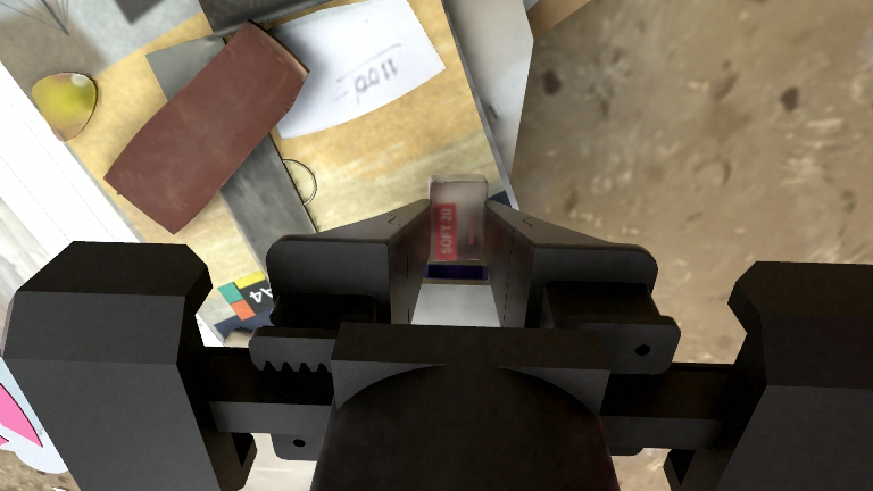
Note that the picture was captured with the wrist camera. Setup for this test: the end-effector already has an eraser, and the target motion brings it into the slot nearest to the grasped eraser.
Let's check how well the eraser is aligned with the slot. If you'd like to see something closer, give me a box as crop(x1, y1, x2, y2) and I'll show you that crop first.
crop(370, 170, 540, 340)
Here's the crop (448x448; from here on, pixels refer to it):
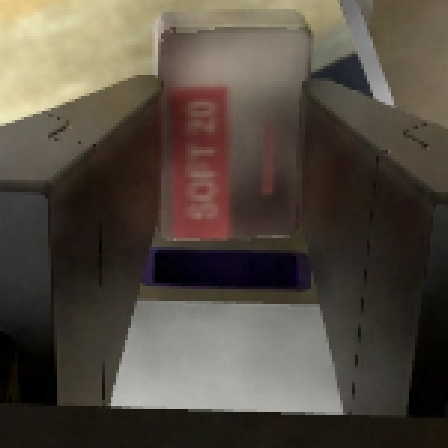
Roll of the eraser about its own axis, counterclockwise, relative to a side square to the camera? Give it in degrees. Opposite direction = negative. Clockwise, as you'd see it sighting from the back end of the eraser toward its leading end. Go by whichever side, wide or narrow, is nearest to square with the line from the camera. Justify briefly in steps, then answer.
Across its leading end, its midline runs from [156, 230] to [294, 226]
Square to the camera, that would run from [156, 226] to [295, 231]
So it's rolled about 8° counterclockwise
=> 8
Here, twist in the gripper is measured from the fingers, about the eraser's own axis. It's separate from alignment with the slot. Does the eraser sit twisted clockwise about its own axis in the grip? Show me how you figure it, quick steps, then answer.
Across its leading end, its midline runs from [156, 230] to [294, 226]
Square in the fingers, that would run from [156, 226] to [295, 230]
So it's rolled about 7° counterclockwise
=> No
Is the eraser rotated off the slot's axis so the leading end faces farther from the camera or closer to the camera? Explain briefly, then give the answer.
If it were straight, the eraser would be seen about 58° from end-on
It's seen about 63° from end-on
Its back end leans 63 - 58 = 5° farther from the camera, so its leading end points closer to the camera
=> Closer
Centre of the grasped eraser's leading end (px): [225, 228]
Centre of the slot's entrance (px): [225, 268]
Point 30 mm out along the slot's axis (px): [233, 83]
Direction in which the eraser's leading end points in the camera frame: [-0.02, 0.90, 0.44]
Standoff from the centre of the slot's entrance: 6.9 mm
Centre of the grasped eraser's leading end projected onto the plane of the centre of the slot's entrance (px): [224, 268]
